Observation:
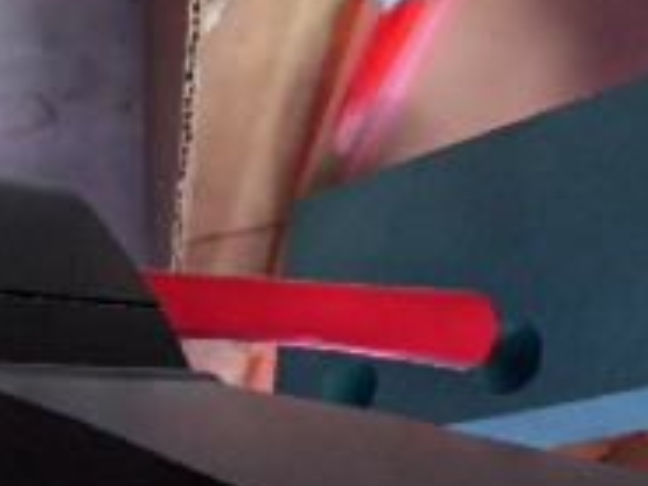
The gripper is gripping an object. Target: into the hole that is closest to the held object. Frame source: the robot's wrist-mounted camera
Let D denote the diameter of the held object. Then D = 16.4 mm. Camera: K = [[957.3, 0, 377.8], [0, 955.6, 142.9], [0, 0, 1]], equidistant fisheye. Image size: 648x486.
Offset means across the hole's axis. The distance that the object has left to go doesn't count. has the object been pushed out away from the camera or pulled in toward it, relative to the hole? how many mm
pulled in toward the camera, 2.0 mm
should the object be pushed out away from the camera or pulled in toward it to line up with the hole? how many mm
pushed out away from the camera, 2.0 mm
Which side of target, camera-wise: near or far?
Near.
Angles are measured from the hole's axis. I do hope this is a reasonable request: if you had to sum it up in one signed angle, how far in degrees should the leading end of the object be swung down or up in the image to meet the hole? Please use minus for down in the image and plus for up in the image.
-18°
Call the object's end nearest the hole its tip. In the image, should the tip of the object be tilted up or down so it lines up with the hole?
down
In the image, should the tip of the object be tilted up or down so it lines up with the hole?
down
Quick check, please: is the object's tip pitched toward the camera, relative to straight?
Yes
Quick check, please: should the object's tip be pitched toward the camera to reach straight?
No
